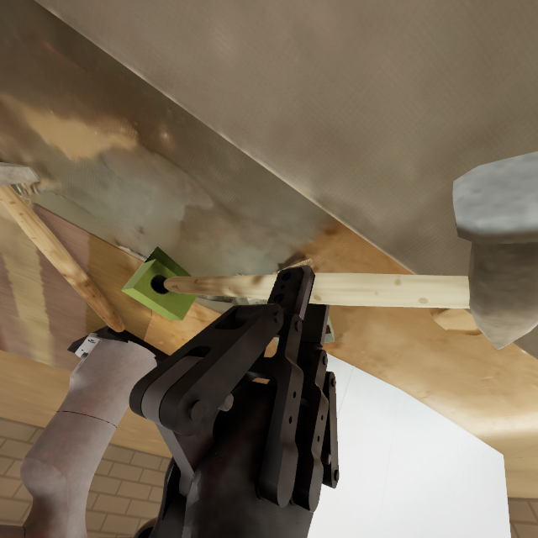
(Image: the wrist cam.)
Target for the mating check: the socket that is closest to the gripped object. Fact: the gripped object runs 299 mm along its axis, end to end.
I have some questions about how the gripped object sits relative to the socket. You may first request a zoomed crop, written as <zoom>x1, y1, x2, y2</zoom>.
<zoom>140, 240, 240, 340</zoom>
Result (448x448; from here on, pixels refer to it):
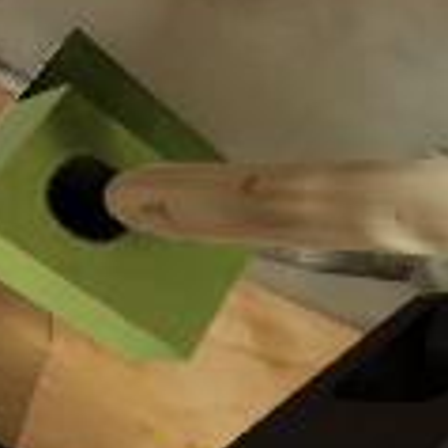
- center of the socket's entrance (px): x=92, y=200
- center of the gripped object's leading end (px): x=131, y=199
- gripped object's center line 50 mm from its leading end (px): x=234, y=202
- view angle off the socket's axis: 25°
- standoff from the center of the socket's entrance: 9.5 mm
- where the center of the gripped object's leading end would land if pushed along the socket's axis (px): x=115, y=202
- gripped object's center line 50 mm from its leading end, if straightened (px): x=232, y=182
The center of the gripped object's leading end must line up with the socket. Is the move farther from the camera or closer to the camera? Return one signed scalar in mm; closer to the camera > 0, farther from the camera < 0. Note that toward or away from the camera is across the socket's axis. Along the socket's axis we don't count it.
6.0
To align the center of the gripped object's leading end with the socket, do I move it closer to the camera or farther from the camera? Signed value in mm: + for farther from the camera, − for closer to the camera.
-6.0
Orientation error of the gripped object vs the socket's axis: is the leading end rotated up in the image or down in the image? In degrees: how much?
up, 5°
